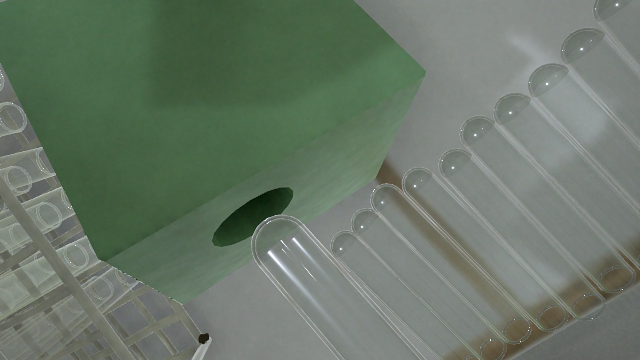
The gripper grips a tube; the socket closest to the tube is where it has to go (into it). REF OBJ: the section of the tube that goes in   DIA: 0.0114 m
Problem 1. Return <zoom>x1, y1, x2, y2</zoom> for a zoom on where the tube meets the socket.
<zoom>170, 110, 420, 360</zoom>
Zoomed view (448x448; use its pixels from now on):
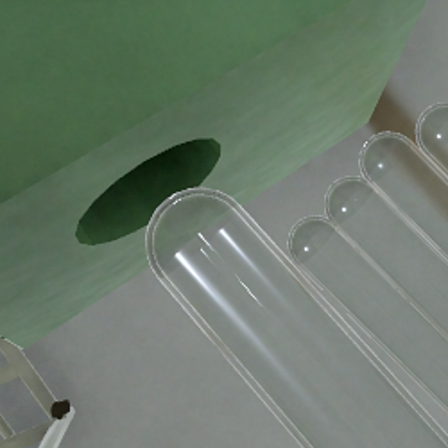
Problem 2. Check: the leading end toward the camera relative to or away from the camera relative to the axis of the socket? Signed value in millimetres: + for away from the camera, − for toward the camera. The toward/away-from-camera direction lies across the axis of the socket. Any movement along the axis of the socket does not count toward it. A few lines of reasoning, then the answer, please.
Leading end at [164, 201], socket at [151, 193]
Gap along the axis ≈ 0.8 mm
Pushed straight in, it lands at [160, 196]
Its miss has a component of 7.5 px away from the camera
Scale that way ≈ 3.07 px/mm
Offset = 7.5 / 3.07 = 2.4 mm
Answer: 2.4
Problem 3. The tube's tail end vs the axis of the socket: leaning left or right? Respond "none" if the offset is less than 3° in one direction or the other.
right
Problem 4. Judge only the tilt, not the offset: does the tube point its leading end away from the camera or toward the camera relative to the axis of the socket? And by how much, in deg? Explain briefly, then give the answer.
If it were straight, the tube would be seen about 72° from end-on
It's seen about 79° from end-on
Its tail end leans 79 - 72 = 7° away from the camera, so its leading end points toward the camera
Answer: toward, 7°
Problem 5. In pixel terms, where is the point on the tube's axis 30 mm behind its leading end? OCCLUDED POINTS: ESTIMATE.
[361, 424]
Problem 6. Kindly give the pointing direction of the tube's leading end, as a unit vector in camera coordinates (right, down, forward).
[-0.68, -0.72, 0.18]
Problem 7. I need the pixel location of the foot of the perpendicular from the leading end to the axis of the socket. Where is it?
[155, 199]
